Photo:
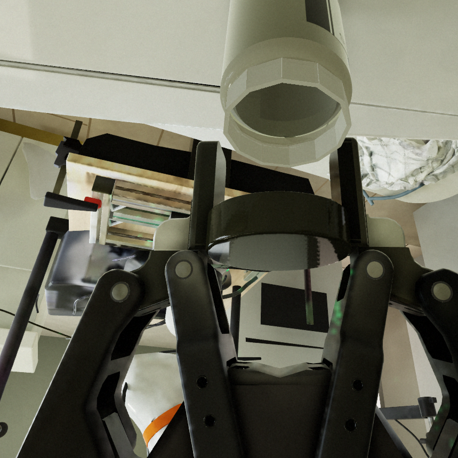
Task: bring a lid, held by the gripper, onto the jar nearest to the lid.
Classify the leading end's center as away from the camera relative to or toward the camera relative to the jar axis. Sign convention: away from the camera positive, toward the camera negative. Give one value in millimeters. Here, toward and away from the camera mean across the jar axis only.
+22
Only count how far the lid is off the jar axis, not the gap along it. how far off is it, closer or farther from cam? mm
farther, 22 mm
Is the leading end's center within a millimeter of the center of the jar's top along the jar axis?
No
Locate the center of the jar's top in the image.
(286, 129)
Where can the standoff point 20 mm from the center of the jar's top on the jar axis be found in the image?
(287, 183)
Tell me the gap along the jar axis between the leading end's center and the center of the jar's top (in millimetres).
19 mm
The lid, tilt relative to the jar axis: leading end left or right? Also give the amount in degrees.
0°
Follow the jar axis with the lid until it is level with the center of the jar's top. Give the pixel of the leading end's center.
(277, 171)
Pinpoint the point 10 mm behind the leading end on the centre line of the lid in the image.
(277, 249)
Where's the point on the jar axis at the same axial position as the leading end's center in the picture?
(287, 180)
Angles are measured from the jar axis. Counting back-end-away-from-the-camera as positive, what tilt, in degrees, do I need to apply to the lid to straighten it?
-9 degrees
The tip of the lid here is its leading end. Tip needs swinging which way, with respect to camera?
Away from the camera.
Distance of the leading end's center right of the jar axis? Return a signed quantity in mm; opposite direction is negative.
-3
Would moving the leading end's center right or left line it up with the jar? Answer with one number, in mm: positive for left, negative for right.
-3
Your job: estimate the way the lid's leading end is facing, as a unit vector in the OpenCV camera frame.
[0.00, -0.90, 0.43]
